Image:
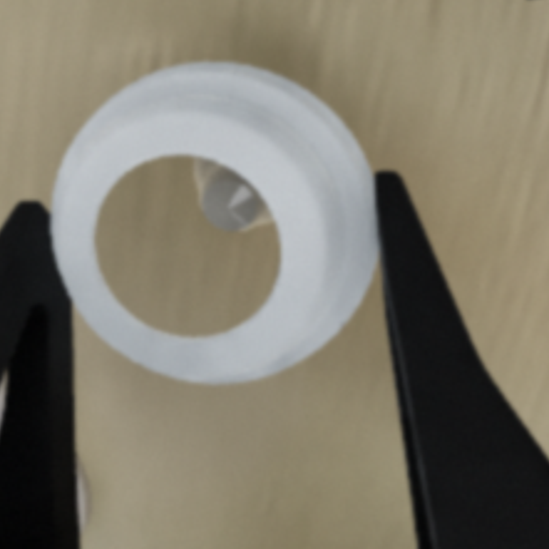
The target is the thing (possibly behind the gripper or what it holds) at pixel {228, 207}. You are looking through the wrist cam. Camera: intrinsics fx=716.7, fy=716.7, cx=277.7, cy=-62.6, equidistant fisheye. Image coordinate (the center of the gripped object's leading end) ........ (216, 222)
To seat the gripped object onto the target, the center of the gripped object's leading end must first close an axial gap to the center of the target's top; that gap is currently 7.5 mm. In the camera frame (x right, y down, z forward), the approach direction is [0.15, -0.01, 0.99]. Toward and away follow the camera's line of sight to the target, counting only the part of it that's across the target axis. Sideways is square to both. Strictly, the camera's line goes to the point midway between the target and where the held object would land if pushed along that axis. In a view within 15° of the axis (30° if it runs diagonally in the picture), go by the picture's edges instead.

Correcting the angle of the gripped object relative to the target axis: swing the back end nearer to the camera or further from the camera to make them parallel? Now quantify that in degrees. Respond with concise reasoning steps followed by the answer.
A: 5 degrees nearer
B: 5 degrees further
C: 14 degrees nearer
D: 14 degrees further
Leading end at (216, 222)
20 mm back along its center line: (189, 245)
If it were straight, that would be at (181, 277)
The difference has a component of 29.4 px nearer to the camera
At about 6.28 px/mm, that's 29.4 / 6.28 = 4.7 mm
Its back end leans asin(4.7 / 20) = 14° that way, so its leading end points further from the camera
Answer: D

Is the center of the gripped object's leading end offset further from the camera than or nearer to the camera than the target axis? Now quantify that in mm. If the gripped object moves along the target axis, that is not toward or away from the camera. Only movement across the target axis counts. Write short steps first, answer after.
Leading end at (216, 222), target at (228, 207)
Gap along the axis ≈ 7.5 mm
Pushed straight on, it lands at (226, 205)
Its miss has a component of 0.9 px nearer to the camera
Scale that way ≈ 5.27 px/mm
Offset = 0.9 / 5.27 = 0.2 mm
Answer: Nearer, 0.2 mm

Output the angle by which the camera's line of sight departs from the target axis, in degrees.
25 degrees

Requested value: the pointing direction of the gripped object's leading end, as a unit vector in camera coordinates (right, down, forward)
[0.10, 0.23, 0.97]

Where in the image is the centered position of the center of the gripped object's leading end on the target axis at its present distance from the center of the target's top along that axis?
(218, 224)
